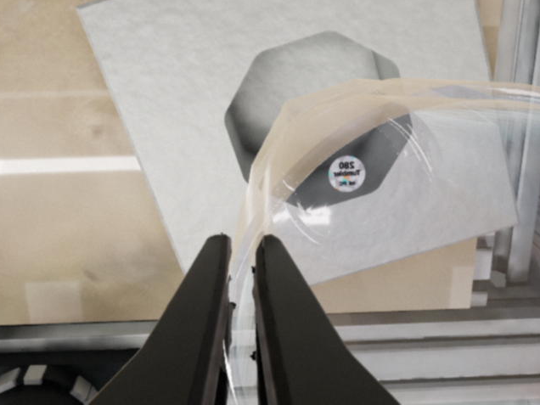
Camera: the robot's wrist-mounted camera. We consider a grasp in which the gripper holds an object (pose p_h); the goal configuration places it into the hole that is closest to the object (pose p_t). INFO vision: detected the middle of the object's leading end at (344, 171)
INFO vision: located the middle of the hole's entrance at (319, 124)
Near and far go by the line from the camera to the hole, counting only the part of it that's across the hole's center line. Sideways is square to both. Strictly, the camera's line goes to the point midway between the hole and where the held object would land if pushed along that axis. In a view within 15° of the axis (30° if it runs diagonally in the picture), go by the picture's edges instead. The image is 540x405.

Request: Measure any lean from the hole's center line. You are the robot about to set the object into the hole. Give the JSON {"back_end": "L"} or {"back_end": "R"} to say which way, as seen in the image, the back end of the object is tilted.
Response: {"back_end": "R"}

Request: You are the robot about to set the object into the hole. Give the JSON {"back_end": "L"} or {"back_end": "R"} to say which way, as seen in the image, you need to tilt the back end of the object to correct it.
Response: {"back_end": "L"}
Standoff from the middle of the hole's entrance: 31.1 mm

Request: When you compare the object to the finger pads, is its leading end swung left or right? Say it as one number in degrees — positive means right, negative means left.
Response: -2
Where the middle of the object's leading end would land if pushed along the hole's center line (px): (327, 138)

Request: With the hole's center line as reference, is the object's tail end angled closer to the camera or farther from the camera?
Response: Closer

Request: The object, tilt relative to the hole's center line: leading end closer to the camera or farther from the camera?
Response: Farther

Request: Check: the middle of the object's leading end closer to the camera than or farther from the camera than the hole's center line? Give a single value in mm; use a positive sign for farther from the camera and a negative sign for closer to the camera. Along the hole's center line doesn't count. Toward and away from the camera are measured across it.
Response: 6.9
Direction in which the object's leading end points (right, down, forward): [-0.04, -0.11, 0.99]
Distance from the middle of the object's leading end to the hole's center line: 6.9 mm
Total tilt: 7°
